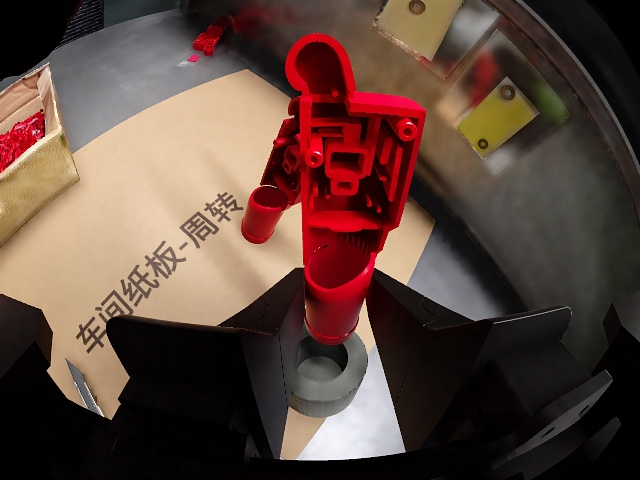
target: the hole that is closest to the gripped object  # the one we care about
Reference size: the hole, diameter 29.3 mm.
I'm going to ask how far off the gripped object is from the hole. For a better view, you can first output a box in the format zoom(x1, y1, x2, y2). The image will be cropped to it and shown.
zoom(130, 110, 490, 470)
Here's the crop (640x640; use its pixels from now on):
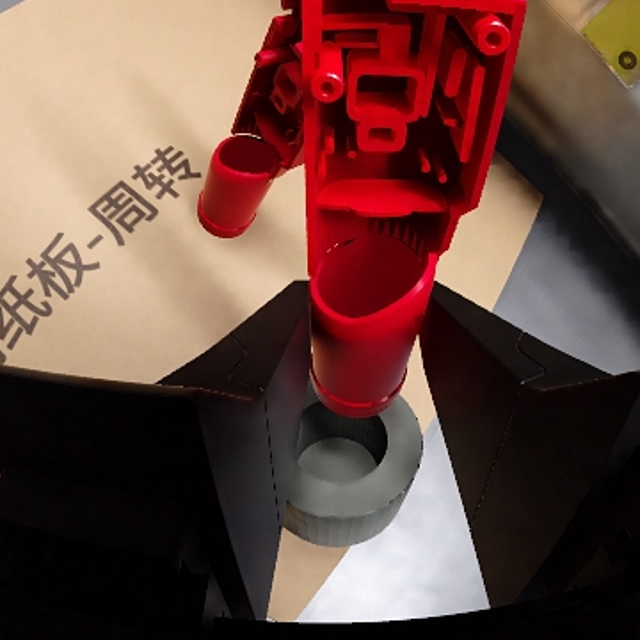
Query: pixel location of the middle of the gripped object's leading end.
x=357, y=378
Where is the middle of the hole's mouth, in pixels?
x=339, y=438
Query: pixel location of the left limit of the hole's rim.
x=290, y=433
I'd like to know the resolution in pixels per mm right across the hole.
3.3
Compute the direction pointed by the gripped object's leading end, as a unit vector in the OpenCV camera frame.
[-0.03, 0.70, 0.71]
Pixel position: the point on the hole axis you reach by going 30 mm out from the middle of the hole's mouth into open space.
x=342, y=386
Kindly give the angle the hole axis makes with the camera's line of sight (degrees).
25.9 degrees
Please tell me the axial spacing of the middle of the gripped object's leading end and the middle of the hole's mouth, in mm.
14.3 mm
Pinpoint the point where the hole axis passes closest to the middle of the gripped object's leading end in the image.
x=340, y=416
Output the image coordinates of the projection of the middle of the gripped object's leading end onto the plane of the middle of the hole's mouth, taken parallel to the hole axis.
x=354, y=402
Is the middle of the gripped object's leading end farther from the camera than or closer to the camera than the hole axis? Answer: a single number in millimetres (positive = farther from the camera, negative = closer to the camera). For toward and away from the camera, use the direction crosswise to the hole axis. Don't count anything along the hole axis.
13.3
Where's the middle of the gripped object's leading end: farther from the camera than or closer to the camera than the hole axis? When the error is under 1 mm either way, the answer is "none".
farther
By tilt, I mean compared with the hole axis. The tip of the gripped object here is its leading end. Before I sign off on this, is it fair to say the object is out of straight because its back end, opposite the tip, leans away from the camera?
No
